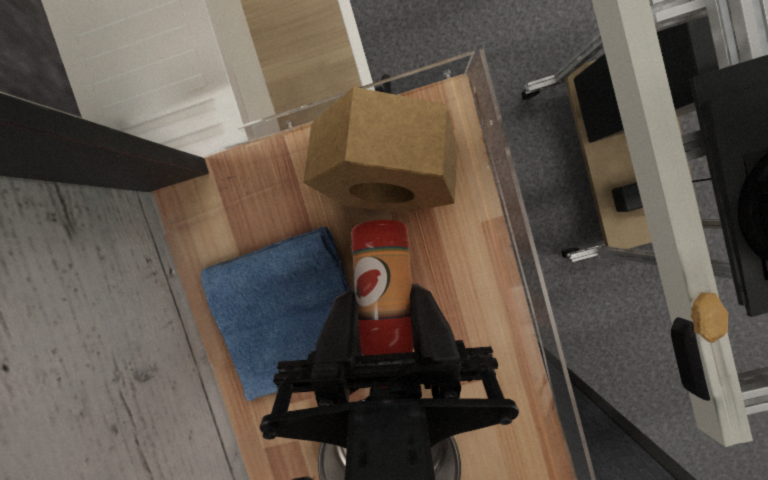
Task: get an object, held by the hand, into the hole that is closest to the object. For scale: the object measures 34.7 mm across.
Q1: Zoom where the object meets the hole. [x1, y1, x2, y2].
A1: [270, 160, 490, 380]
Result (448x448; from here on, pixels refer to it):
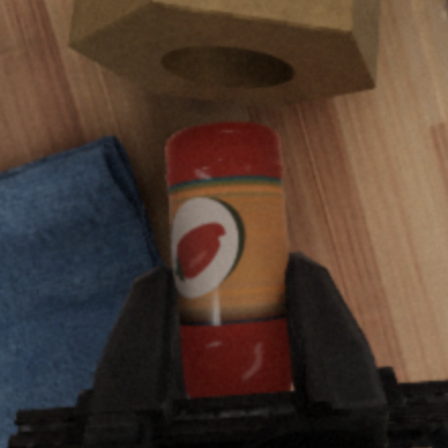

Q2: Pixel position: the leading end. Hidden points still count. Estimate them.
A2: (222,132)

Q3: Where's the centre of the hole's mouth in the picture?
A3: (227,69)

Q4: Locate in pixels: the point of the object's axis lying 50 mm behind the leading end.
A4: (234,305)

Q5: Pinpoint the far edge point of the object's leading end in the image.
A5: (221,144)

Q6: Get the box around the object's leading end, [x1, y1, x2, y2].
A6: [169, 118, 275, 144]

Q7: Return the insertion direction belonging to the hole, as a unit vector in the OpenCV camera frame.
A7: [0.09, -0.99, 0.14]

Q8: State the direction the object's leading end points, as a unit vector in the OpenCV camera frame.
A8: [-0.07, -0.98, 0.18]

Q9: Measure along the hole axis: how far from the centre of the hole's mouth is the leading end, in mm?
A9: 15 mm

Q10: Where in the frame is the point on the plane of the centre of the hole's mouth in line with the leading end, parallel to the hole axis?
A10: (226,85)

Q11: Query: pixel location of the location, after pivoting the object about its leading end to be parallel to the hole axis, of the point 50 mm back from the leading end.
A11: (206,305)

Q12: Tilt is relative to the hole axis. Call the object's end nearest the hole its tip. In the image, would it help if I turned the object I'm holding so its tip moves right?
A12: Yes

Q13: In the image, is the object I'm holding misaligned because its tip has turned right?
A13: No

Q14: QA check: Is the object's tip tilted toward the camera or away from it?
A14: The tip is tilted 3° away from the camera.

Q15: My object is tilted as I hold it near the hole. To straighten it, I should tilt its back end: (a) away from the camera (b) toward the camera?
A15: a

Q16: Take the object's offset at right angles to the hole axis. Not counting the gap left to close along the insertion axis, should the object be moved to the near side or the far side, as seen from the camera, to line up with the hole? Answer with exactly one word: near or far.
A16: near

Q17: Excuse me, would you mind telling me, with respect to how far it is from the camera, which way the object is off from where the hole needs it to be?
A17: Too far from the camera
